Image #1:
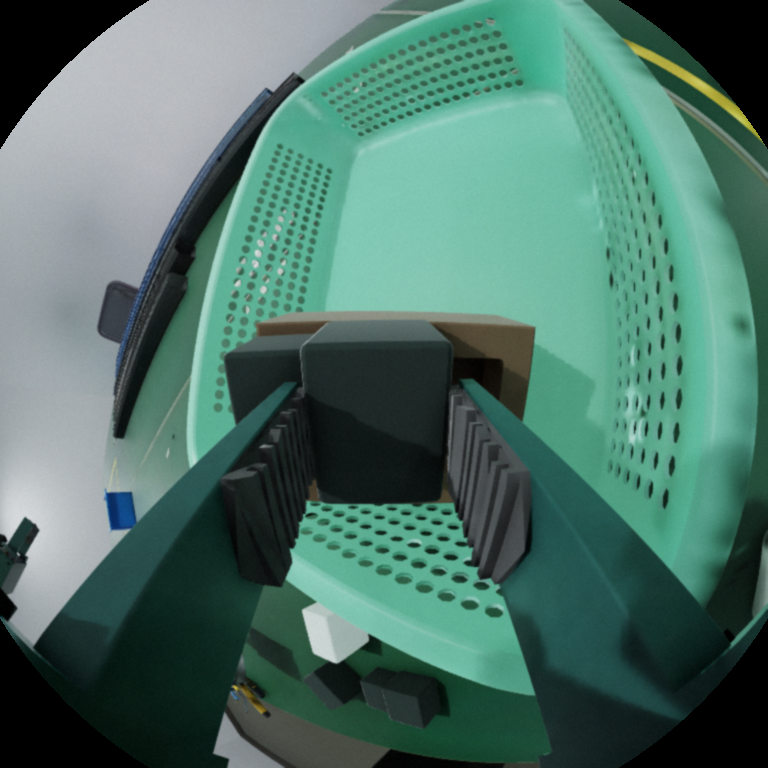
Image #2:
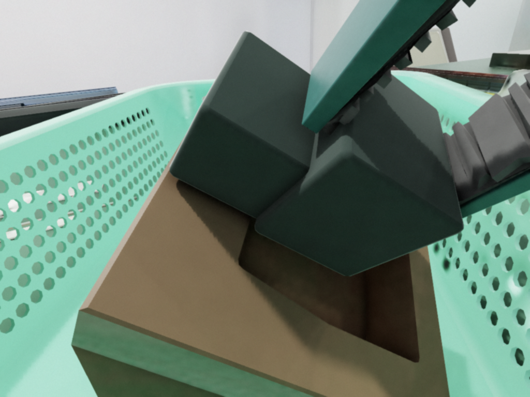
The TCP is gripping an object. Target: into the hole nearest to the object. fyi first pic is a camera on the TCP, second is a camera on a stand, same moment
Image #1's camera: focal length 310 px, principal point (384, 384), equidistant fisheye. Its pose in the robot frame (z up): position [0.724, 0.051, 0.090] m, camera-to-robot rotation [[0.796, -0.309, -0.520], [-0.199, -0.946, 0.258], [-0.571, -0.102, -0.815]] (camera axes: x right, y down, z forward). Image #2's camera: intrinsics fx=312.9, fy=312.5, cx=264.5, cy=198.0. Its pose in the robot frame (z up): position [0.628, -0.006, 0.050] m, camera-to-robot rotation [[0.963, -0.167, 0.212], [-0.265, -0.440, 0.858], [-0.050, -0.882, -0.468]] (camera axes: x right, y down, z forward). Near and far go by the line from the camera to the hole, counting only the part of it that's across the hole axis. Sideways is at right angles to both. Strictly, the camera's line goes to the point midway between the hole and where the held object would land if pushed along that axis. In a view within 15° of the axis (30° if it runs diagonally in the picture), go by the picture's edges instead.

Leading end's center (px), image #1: (340, 384)
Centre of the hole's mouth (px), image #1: (416, 419)
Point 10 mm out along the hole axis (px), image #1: (418, 431)
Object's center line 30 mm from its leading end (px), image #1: (328, 421)
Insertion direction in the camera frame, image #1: [0.01, -0.31, 0.95]
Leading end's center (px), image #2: (277, 178)
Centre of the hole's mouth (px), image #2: (339, 251)
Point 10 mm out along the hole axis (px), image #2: (361, 239)
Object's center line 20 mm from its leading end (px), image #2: (315, 141)
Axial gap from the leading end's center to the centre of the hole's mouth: 1.3 mm
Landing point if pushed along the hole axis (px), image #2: (275, 180)
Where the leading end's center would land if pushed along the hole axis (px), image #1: (341, 383)

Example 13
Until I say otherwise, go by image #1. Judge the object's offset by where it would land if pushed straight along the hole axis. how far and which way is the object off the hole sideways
28.3 mm left

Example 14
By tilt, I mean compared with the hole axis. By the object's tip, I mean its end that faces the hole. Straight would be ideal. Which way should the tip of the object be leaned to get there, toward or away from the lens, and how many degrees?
Away from the lens, 2°

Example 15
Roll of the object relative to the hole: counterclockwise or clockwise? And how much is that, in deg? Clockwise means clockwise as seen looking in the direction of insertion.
Counterclockwise, 1°

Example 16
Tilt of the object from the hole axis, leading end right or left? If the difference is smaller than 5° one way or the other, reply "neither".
neither

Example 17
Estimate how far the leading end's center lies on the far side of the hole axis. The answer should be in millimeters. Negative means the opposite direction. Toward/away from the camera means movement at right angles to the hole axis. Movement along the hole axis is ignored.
-12.5

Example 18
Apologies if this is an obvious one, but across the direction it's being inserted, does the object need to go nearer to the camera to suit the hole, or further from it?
further
